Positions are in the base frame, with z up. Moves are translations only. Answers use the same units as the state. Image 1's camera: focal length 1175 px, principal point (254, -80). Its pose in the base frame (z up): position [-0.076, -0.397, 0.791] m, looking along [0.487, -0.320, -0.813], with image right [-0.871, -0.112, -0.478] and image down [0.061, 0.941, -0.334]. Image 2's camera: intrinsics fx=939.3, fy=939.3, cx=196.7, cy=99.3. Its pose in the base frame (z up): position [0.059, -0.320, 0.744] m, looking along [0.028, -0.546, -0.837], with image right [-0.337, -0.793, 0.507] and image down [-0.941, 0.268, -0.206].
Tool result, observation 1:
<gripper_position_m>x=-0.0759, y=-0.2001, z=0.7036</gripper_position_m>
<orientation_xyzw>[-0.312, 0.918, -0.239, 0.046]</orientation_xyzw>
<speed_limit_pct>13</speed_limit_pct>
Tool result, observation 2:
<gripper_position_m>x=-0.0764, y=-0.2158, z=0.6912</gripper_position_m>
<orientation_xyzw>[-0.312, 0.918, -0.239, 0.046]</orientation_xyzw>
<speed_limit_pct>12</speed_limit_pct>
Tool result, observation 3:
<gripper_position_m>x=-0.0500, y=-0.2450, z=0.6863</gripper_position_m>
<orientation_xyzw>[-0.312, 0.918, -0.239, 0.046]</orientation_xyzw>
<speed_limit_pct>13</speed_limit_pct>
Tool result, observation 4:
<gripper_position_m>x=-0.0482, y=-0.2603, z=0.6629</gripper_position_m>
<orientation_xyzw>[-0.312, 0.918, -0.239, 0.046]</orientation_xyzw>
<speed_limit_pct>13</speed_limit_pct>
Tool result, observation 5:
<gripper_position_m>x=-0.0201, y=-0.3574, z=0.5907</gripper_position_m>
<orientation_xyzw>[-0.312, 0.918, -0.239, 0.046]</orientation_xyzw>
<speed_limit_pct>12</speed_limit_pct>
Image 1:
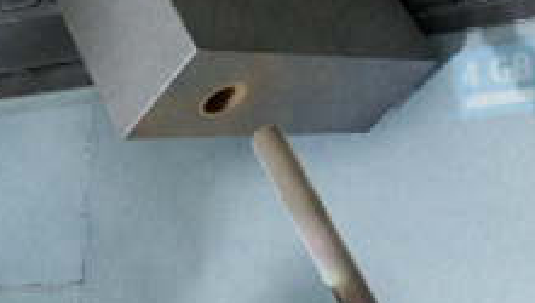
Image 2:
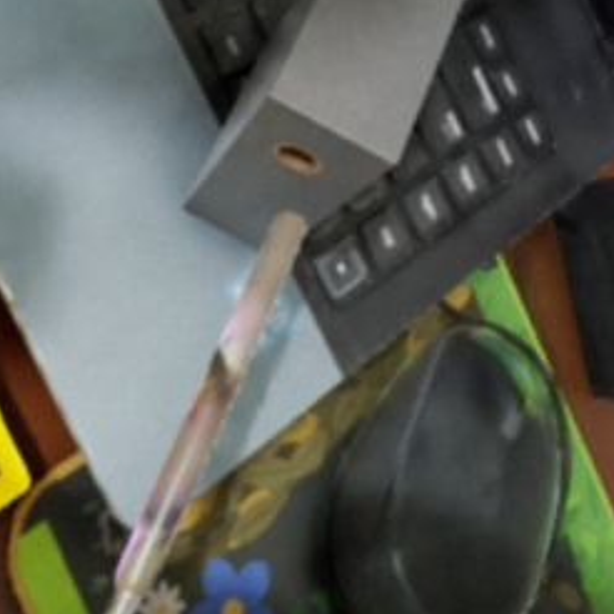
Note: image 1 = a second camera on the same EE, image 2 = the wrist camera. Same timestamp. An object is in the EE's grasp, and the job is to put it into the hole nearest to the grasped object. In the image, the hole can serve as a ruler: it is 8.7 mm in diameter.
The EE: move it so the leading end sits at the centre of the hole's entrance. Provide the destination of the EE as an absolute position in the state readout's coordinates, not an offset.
x=-0.0095, y=-0.3637, z=0.5901
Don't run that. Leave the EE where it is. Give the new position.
x=-0.0201, y=-0.3574, z=0.5907
